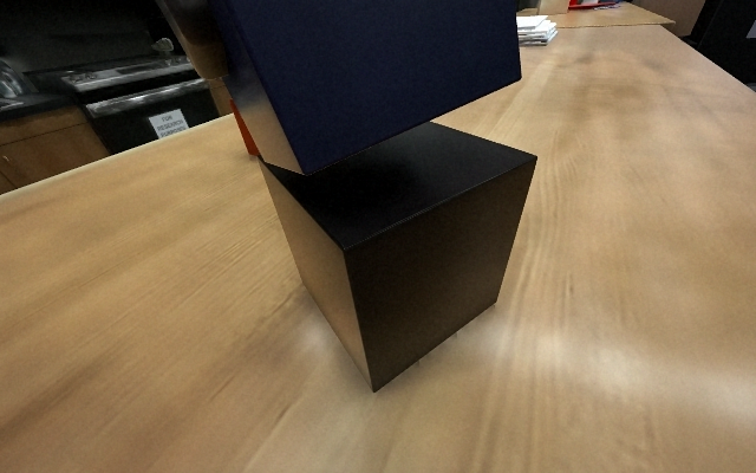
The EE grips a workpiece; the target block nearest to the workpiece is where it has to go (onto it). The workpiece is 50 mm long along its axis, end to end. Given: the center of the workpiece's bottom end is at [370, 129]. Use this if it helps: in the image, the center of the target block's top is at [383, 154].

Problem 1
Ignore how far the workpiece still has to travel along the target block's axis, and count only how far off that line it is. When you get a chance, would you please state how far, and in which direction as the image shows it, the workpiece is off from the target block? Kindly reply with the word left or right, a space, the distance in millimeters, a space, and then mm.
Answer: left 3.2 mm
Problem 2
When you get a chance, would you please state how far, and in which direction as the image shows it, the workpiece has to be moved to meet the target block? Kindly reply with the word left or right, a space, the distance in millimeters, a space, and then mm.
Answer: right 3.2 mm
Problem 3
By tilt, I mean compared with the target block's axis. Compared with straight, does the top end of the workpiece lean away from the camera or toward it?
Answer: away
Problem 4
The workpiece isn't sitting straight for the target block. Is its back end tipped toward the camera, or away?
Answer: Away
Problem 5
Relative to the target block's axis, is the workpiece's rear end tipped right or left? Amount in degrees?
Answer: left, 14°
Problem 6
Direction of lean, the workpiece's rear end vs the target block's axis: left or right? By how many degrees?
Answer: left, 14°
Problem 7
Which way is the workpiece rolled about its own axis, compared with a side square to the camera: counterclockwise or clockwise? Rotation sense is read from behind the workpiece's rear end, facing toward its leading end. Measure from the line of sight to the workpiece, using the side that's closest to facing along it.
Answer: counterclockwise
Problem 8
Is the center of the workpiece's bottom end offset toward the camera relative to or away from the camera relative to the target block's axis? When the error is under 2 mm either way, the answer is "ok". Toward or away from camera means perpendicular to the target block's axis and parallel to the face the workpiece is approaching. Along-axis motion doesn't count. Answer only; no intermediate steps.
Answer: toward
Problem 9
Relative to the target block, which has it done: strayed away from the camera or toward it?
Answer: toward
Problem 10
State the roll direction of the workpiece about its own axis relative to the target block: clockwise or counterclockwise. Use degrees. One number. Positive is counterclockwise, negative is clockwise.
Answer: -3
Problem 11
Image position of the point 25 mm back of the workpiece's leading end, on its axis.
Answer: [332, 11]
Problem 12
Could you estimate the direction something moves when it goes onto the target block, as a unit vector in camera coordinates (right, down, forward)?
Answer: [0.07, 0.77, 0.63]
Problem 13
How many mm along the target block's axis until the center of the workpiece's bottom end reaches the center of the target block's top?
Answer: 13.4 mm
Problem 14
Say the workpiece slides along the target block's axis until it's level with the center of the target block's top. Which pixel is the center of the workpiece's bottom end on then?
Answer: [374, 177]
